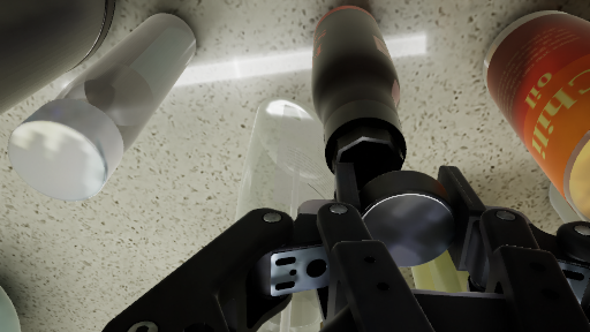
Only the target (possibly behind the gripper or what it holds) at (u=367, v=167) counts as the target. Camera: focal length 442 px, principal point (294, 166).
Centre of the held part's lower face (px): (400, 208)
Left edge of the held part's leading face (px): (353, 216)
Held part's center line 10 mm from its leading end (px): (405, 227)
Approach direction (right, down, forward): [0.05, -0.55, 0.84]
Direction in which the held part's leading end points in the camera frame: [0.06, -0.53, 0.85]
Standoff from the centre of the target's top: 21.5 mm
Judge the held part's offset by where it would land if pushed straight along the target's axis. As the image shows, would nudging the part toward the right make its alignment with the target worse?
Yes
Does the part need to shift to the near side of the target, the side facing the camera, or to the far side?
near
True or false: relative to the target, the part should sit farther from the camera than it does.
False
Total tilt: 2°
